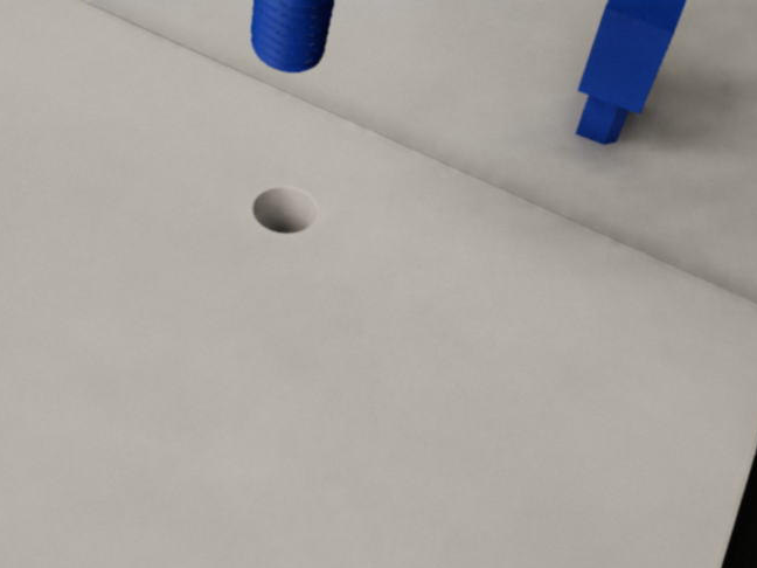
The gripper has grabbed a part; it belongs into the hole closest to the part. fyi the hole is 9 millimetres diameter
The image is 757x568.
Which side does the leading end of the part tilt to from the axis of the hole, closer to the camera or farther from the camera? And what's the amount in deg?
farther, 12°
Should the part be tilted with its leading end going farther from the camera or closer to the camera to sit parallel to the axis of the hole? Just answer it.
closer
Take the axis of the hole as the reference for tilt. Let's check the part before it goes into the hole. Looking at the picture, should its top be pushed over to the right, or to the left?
Left
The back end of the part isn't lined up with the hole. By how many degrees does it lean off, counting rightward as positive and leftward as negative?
+7°
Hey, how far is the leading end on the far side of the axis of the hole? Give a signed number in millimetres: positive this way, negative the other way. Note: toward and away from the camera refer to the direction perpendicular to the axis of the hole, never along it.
-5.9
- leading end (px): [287, 43]
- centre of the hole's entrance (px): [285, 209]
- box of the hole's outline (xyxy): [253, 187, 316, 232]
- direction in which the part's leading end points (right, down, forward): [-0.29, 0.30, 0.91]
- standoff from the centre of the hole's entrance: 30.7 mm
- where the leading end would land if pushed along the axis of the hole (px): [290, 239]
